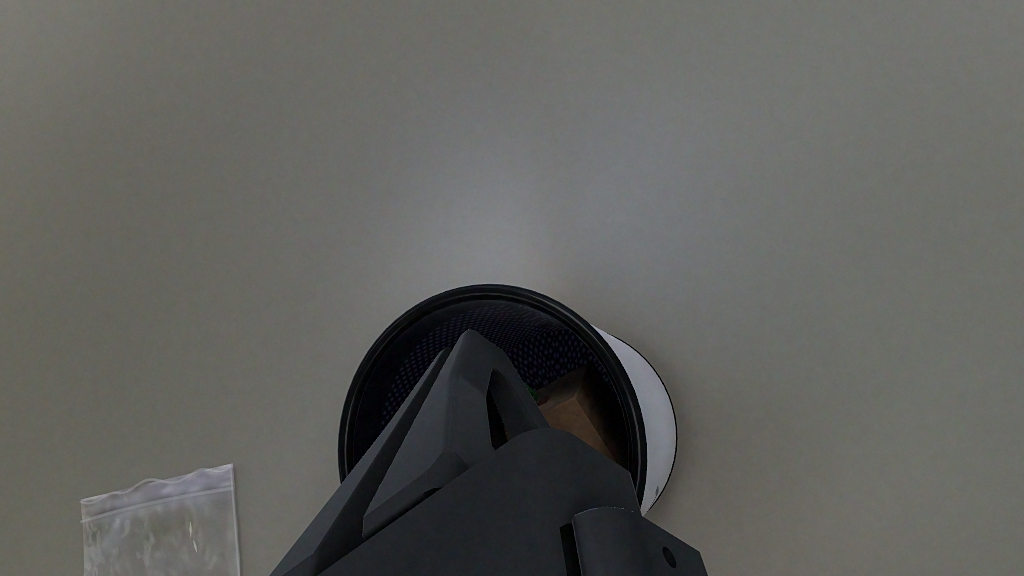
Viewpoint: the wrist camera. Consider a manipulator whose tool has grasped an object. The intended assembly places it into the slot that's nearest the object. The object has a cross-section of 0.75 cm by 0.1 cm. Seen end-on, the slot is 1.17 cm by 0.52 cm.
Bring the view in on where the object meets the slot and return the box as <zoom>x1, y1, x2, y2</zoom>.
<zoom>480, 360, 580, 460</zoom>
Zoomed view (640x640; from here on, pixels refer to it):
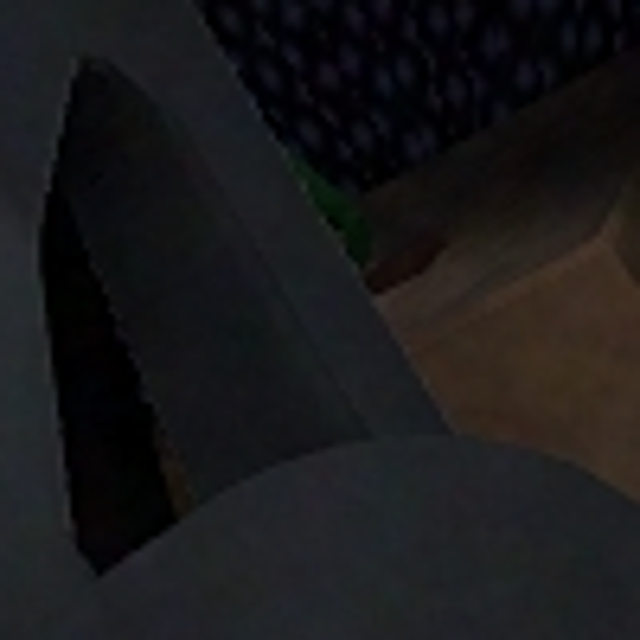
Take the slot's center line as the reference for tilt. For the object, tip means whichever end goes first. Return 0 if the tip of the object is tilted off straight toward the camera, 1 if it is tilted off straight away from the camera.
1
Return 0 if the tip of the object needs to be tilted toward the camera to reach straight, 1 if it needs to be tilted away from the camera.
0
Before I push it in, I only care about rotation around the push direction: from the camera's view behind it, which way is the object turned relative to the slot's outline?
Clockwise
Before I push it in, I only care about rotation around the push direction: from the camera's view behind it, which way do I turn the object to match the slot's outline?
Counterclockwise
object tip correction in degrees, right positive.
-15.7
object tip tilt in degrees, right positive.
15.7
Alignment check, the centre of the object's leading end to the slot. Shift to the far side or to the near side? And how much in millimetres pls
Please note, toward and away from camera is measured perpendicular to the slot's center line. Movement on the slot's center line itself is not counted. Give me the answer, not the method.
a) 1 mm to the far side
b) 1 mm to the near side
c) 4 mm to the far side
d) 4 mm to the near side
c
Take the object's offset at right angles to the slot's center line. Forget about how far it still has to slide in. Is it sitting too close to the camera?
Yes
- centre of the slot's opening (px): (344, 299)
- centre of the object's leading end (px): (347, 283)
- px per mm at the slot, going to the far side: 4.6
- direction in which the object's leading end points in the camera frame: [0.70, 0.63, 0.34]
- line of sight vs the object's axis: 61.5 deg
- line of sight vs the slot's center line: 78.0 deg
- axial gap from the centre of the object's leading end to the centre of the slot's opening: 1 mm
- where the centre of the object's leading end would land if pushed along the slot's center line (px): (363, 309)
